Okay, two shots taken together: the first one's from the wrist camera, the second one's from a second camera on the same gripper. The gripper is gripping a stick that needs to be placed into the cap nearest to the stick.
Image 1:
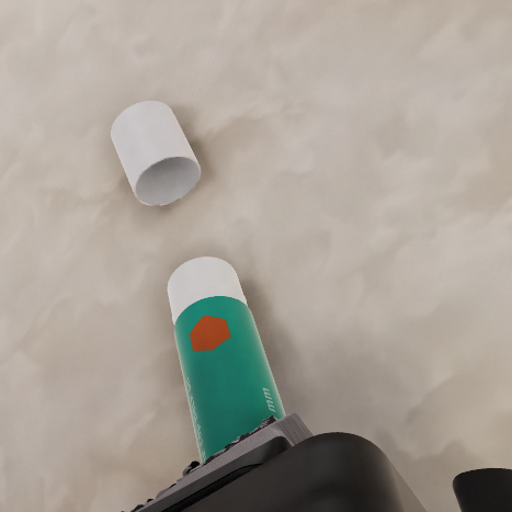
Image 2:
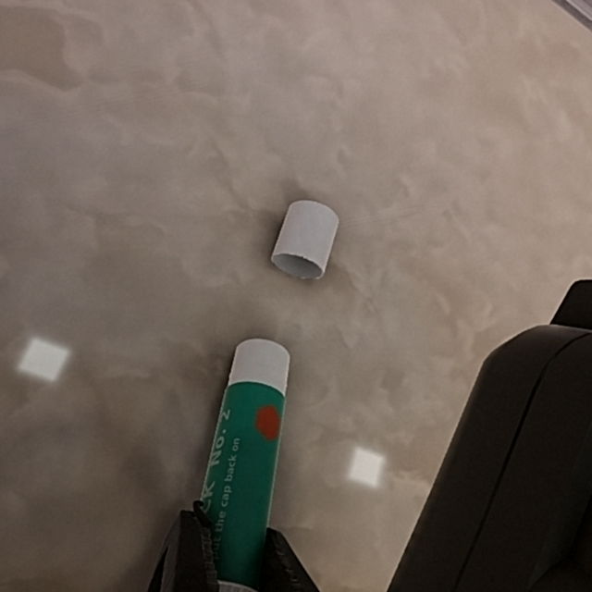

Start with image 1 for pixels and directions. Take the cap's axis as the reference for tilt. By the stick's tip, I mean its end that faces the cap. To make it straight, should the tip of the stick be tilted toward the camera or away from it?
The tip should be tilted 20° toward the camera.

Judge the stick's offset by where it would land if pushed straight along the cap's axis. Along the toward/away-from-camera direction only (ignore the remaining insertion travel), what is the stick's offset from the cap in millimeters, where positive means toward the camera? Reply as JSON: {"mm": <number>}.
{"mm": 0.7}

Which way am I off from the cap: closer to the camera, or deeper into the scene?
Closer to the camera.

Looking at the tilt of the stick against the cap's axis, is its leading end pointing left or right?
Right

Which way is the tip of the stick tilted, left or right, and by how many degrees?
Right, 6 degrees

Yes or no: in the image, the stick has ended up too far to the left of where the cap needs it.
Yes

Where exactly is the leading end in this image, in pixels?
(202, 284)

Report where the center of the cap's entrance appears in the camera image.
(167, 181)

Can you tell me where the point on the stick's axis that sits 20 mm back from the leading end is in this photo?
(217, 338)

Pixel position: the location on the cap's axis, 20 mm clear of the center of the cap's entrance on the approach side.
(193, 237)

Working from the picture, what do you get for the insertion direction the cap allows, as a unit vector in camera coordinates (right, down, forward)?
[-0.34, -0.81, 0.48]

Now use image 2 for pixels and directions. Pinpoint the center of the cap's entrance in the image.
(297, 266)

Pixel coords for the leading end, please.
(263, 353)

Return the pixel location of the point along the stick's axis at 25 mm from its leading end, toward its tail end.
(250, 423)

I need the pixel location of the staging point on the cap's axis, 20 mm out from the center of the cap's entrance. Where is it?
(280, 317)

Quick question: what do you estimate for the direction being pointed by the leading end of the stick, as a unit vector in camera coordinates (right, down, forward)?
[0.11, -0.77, 0.63]

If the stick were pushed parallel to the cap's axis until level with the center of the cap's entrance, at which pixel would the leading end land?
(293, 262)

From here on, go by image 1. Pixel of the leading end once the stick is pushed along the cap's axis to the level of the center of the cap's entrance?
(157, 184)

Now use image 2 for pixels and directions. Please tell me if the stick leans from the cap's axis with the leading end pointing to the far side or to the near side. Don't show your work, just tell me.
Far side

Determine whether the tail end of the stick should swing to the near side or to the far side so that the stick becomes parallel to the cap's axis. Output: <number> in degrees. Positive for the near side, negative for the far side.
-20
